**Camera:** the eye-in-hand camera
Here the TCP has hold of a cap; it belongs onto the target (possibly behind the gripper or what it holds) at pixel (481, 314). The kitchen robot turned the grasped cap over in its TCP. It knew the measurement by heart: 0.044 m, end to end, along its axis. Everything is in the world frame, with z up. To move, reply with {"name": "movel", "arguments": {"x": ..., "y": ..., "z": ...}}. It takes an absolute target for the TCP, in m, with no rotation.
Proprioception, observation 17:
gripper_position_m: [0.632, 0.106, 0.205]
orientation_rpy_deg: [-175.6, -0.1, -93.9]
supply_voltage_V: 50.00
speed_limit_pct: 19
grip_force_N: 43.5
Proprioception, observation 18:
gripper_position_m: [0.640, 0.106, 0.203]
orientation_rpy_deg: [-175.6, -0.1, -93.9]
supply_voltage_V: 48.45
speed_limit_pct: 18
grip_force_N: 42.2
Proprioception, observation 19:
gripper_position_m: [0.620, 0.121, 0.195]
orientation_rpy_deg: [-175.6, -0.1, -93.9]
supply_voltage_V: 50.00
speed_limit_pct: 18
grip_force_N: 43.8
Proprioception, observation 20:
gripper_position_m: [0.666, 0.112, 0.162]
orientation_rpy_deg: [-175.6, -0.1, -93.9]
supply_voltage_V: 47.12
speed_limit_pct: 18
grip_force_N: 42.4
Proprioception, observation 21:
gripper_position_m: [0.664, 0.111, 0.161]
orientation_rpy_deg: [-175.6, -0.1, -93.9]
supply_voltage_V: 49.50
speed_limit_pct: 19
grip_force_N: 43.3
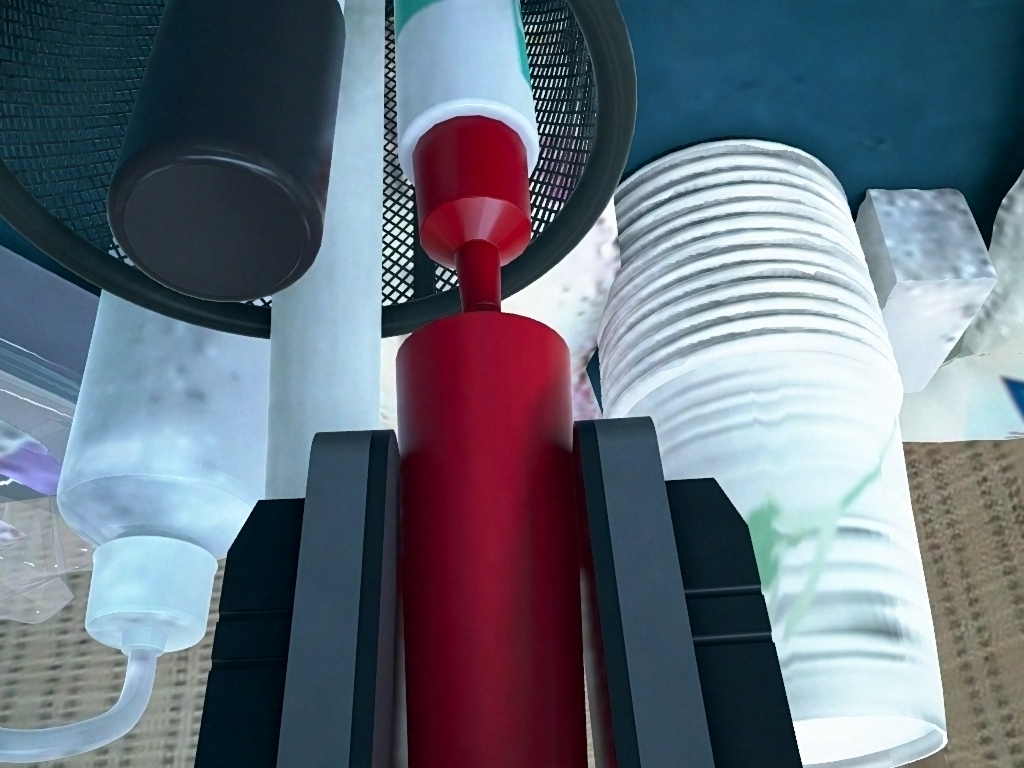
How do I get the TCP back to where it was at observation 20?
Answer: {"name": "movel", "arguments": {"x": 0.666, "y": 0.112, "z": 0.162}}

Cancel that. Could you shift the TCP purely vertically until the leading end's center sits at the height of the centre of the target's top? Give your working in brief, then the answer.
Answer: Now at [0.664, 0.111, 0.161]
Move by [0.000, 0.000, -0.006]
x: 0.664 + 0.000 = 0.664
y: 0.111 + 0.000 = 0.111
z: 0.161 - 0.006 = 0.155
Answer: {"name": "movel", "arguments": {"x": 0.664, "y": 0.111, "z": 0.155}}

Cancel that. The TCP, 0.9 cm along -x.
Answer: {"name": "movel", "arguments": {"x": 0.655, "y": 0.111, "z": 0.161}}
